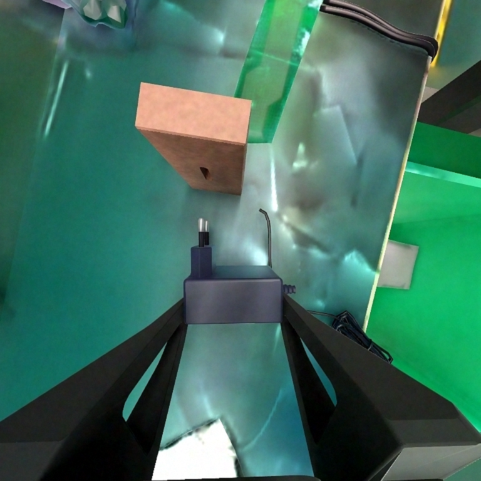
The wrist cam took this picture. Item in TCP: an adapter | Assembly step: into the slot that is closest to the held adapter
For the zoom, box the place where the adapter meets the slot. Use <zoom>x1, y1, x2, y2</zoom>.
<zoom>100, 100, 320, 320</zoom>
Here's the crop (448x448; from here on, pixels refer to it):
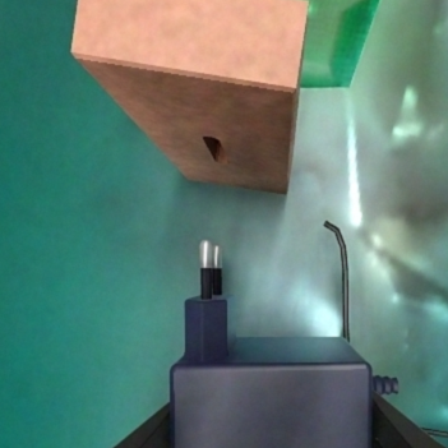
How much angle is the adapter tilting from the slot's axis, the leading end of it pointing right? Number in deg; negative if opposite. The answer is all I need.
-9
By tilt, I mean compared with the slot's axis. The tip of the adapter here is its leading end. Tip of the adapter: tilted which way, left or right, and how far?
9° to the left
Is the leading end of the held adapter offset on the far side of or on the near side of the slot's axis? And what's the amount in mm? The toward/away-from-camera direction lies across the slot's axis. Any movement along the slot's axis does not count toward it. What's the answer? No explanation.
2 mm to the far side
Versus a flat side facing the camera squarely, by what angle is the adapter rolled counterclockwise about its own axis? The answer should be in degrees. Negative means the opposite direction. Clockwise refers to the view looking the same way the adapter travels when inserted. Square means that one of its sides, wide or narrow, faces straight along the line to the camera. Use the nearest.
11
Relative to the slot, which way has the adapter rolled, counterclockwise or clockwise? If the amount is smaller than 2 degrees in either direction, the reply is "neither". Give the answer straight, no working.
neither
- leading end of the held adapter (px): [211, 242]
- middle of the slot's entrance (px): [217, 151]
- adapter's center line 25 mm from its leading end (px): [212, 314]
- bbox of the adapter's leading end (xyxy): [200, 239, 221, 244]
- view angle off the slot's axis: 71 degrees
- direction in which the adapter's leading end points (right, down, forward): [0.00, -1.00, -0.04]
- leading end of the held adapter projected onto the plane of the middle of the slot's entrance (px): [224, 155]
